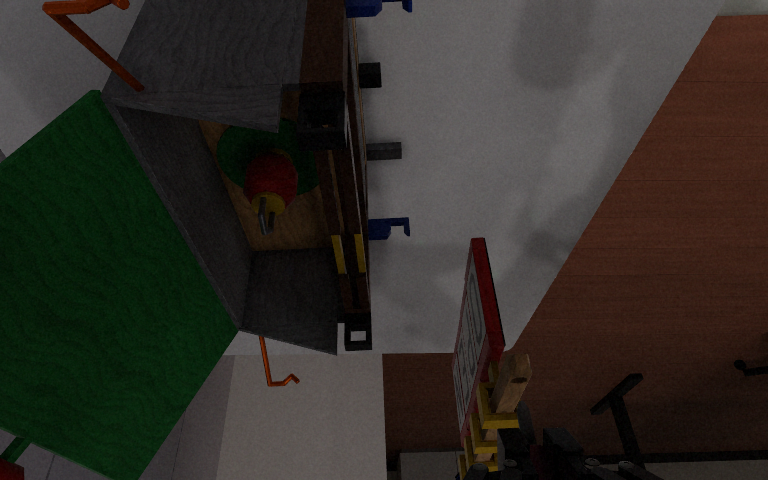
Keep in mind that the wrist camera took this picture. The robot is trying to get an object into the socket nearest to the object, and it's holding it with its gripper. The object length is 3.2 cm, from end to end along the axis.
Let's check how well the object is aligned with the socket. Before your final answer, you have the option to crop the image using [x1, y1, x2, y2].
[440, 340, 570, 470]
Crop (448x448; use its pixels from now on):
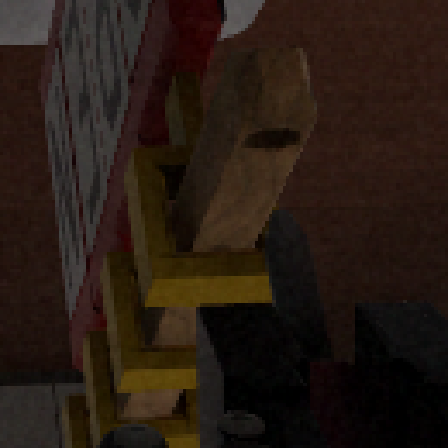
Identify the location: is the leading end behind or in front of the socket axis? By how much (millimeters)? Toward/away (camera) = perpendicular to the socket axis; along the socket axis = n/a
In front, 3.3 mm
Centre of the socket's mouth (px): [271, 139]
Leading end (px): [280, 211]
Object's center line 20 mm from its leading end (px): [314, 389]
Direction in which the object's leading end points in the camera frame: [0.00, -0.75, 0.67]
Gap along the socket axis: 9.8 mm
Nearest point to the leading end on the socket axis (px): [288, 220]
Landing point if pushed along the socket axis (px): [263, 130]
